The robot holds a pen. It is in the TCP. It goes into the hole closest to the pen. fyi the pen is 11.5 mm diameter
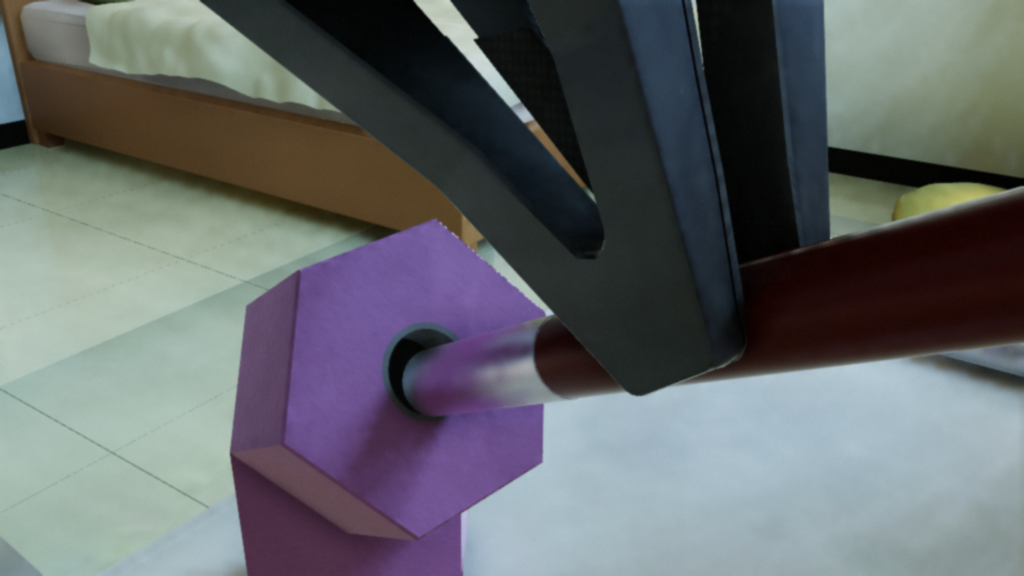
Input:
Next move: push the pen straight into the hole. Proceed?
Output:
Not yet. Shift the pen 2.0 mm toward the top of the picture. Then slide it straight in.
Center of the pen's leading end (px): (431, 382)
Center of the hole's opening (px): (428, 371)
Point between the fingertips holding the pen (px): (738, 353)
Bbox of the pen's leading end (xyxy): [401, 349, 461, 416]
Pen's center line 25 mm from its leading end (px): (506, 368)
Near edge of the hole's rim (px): (389, 381)
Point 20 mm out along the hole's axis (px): (485, 356)
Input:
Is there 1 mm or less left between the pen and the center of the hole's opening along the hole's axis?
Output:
Yes
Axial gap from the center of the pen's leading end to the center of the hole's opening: 0.2 mm
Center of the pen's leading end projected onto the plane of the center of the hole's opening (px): (431, 382)
